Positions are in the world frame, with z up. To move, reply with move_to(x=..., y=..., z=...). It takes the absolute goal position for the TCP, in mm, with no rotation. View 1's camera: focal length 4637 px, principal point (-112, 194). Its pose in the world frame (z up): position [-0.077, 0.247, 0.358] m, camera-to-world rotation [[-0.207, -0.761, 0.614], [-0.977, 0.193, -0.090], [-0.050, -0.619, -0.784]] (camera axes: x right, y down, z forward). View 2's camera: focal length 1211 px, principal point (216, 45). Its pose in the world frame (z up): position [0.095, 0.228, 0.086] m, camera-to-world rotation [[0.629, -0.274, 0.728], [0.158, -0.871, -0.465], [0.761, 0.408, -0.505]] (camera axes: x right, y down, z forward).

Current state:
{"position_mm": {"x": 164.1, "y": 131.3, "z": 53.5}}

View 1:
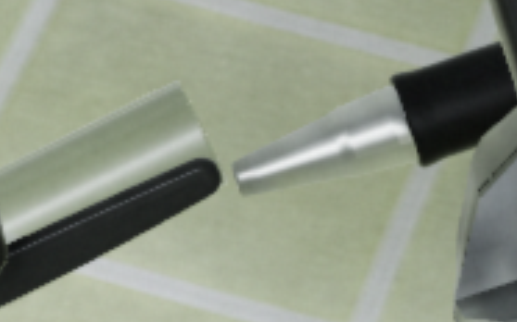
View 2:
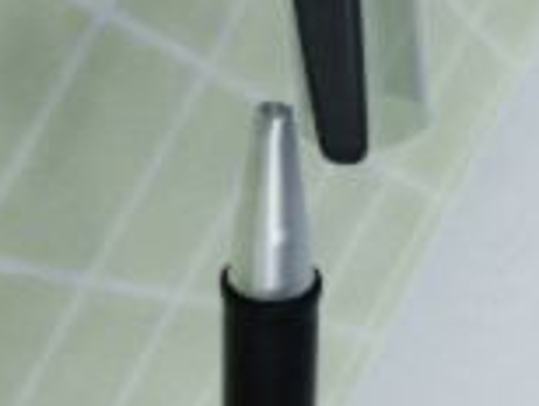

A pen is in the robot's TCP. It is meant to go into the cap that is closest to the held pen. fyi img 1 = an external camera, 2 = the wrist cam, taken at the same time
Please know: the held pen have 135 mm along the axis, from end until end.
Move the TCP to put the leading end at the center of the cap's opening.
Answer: move_to(x=163.9, y=134.3, z=61.4)
